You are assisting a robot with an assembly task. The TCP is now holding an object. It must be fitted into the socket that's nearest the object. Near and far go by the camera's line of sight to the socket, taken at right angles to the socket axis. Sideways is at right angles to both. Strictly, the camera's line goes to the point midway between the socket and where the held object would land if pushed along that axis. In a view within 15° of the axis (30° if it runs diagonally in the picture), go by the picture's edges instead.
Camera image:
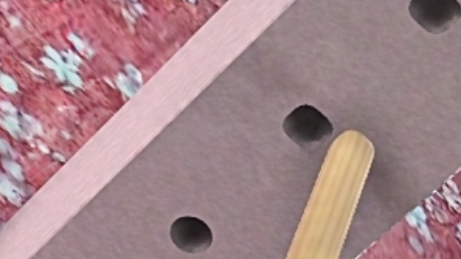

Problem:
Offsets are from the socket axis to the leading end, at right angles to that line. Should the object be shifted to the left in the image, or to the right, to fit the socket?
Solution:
It should be shifted to the left.
